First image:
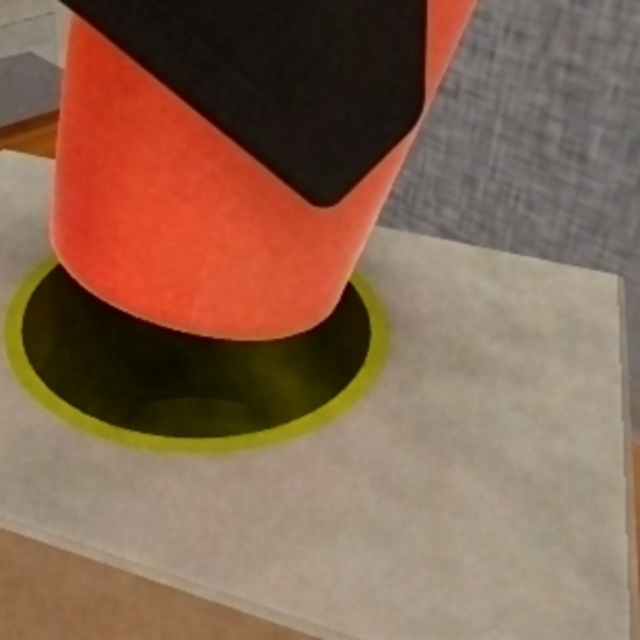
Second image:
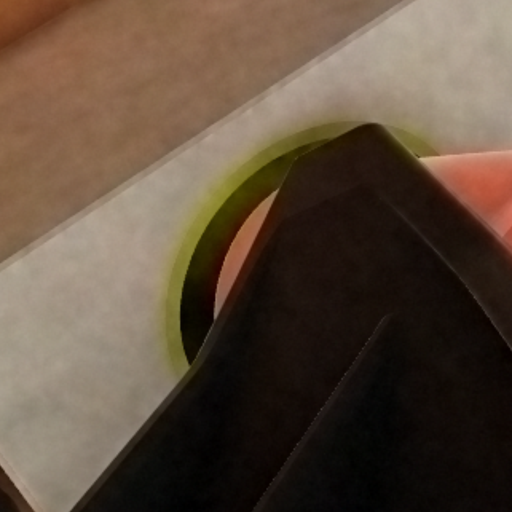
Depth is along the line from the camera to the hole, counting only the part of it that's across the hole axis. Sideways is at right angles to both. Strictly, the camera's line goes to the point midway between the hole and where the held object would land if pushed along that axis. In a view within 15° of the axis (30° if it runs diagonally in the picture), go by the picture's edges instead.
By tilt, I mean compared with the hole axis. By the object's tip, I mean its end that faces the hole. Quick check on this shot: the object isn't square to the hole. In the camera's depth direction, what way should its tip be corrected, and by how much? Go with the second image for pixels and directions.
Toward the camera, 11°
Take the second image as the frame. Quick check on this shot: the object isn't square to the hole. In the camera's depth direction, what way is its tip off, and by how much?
Away from the camera, 11°
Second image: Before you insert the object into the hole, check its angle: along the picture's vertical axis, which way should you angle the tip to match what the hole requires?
Up
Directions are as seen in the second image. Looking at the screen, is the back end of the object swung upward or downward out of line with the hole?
upward
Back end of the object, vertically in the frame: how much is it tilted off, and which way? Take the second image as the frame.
12°, up
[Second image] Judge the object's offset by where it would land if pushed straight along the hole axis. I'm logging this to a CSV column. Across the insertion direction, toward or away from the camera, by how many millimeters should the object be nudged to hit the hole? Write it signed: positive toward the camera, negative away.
-1.6
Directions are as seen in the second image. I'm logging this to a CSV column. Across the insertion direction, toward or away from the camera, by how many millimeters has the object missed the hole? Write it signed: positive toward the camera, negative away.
1.6
